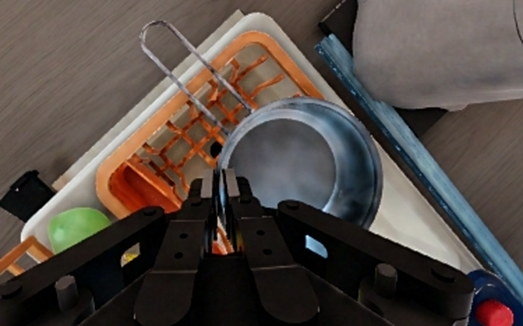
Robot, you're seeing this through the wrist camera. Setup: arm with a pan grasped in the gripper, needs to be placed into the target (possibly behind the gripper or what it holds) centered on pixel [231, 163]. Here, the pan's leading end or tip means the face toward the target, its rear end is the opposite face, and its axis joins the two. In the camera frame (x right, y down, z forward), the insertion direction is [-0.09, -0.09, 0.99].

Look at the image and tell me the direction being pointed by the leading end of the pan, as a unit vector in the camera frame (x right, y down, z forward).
[-0.10, -0.05, 0.99]
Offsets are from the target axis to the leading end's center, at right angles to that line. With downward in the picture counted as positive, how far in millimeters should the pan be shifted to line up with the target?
-6.2 mm
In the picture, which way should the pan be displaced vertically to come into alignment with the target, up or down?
Up
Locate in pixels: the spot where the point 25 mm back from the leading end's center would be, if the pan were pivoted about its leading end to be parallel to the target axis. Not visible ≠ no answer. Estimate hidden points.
(297,185)
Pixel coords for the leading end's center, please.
(282,174)
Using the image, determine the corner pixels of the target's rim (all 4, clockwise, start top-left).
(99,184), (256,33), (353,144), (207,285)
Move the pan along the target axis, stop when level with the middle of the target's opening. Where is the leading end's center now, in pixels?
(277,171)
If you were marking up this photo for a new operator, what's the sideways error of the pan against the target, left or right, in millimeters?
Right, 32.9 mm
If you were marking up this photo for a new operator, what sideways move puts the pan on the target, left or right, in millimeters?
Left, 32.9 mm
